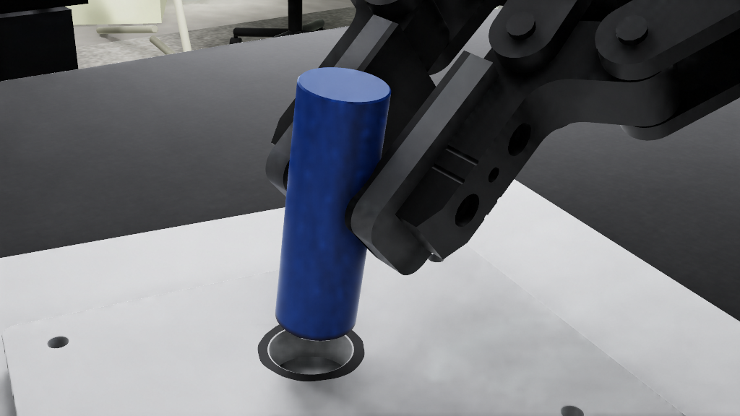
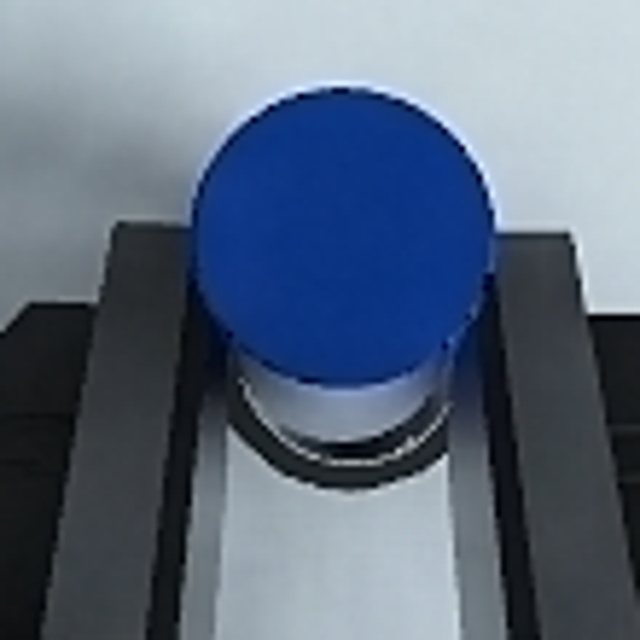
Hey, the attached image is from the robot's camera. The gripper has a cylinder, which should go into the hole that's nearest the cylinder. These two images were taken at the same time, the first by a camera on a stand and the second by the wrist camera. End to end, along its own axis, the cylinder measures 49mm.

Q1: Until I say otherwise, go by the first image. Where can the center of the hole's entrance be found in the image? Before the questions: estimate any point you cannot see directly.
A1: (310, 348)
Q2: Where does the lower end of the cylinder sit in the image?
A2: (315, 317)
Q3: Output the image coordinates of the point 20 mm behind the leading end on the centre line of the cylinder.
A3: (326, 230)
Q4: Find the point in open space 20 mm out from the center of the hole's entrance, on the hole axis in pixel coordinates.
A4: (311, 262)
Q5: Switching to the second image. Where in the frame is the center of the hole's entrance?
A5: (350, 356)
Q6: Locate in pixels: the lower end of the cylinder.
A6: (340, 336)
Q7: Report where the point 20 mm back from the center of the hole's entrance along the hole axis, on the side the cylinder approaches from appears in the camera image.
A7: (385, 323)
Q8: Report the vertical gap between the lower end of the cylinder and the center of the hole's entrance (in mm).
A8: 8.5
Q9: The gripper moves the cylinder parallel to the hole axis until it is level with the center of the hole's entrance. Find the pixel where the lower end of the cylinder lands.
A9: (327, 349)
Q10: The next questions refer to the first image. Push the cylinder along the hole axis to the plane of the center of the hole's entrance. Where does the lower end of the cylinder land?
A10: (315, 353)
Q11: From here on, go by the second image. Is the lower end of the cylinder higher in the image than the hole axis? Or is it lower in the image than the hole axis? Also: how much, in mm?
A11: 0.5 mm higher
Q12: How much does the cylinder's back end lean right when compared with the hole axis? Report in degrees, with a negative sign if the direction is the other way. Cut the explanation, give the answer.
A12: -7
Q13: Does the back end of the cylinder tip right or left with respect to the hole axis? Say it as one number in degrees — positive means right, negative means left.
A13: -7
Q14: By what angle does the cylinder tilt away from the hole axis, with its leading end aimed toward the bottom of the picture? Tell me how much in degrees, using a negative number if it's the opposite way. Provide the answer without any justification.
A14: -1
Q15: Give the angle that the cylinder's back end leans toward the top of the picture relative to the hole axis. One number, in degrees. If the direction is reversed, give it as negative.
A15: -1
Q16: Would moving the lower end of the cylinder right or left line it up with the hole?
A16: Right
